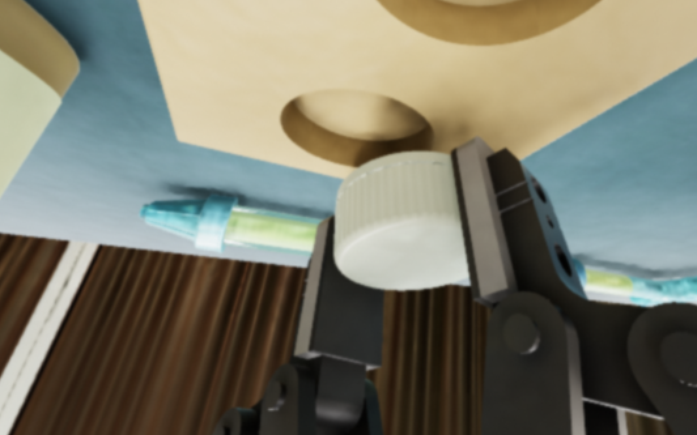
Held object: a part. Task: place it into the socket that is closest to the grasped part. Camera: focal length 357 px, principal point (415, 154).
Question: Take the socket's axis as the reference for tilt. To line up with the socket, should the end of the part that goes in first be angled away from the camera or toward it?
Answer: toward
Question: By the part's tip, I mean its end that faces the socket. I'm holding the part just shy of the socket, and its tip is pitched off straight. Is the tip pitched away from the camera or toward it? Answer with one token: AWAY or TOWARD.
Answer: AWAY
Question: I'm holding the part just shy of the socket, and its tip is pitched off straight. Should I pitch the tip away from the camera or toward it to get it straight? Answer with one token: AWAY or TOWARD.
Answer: TOWARD
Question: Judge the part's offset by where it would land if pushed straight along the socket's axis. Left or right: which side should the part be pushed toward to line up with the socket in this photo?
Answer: left
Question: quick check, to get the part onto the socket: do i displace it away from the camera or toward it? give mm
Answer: toward the camera, 3.3 mm
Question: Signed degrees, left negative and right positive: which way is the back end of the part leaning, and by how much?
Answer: +7.0°
